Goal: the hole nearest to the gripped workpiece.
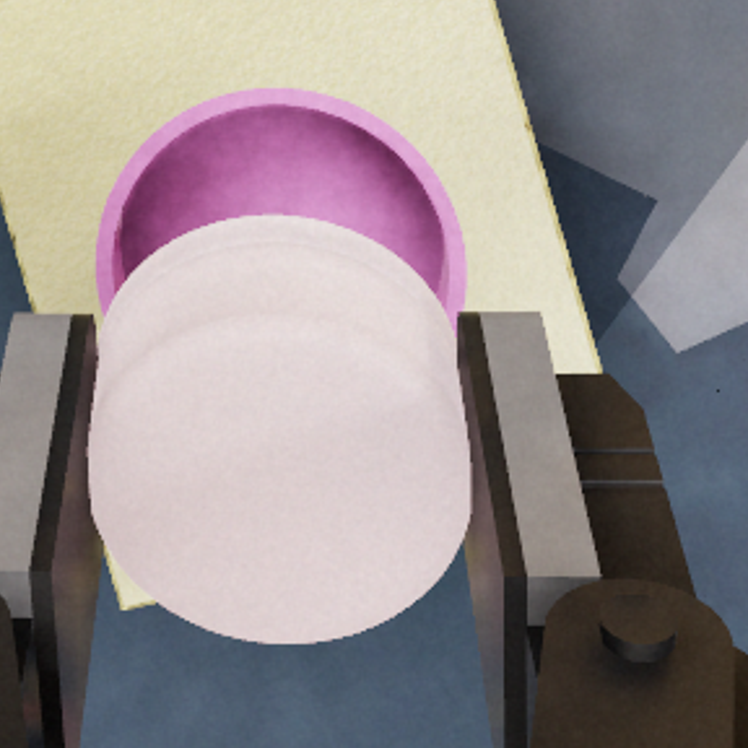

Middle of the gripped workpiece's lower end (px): [276, 373]
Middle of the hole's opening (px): [279, 270]
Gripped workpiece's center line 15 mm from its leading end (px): [277, 477]
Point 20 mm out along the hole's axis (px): [276, 327]
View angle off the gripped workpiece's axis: 34°
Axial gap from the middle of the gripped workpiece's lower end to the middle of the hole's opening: 34.5 mm
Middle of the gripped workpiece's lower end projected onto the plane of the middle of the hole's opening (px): [281, 267]
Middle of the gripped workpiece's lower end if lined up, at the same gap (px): [273, 376]
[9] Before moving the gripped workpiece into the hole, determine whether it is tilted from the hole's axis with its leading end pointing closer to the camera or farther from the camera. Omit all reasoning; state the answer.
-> Closer
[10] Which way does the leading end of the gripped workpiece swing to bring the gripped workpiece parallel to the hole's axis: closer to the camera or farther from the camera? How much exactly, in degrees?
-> Farther, 16°
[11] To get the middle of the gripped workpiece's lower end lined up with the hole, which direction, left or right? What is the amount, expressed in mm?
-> Left, 0.2 mm
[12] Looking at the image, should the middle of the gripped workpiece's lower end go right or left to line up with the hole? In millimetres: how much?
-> Left, 0.2 mm
